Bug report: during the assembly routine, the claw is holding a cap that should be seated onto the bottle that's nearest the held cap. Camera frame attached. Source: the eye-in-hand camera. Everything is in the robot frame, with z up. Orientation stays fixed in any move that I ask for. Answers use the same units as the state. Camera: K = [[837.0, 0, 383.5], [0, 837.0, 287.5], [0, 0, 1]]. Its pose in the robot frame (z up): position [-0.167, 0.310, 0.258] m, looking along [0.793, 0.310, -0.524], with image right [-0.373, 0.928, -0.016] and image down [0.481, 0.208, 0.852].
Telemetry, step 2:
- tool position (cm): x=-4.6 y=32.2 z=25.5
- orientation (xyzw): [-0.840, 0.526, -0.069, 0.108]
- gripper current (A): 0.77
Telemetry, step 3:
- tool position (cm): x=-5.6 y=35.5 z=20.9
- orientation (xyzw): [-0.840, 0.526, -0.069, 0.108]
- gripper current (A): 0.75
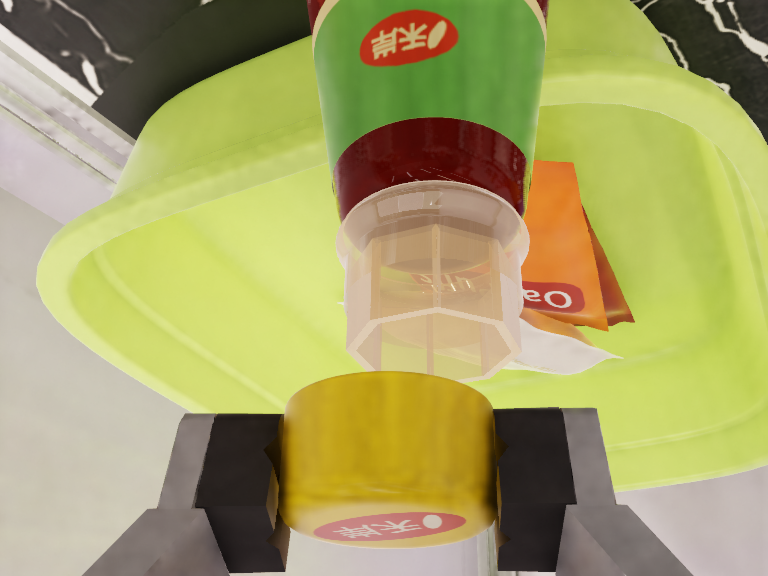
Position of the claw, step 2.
x=-4.6 y=32.2 z=25.5

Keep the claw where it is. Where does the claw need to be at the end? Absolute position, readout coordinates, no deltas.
x=-5.6 y=35.5 z=20.9

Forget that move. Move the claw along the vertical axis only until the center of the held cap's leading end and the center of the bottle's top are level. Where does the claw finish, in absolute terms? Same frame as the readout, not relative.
x=-5.6 y=35.5 z=20.2
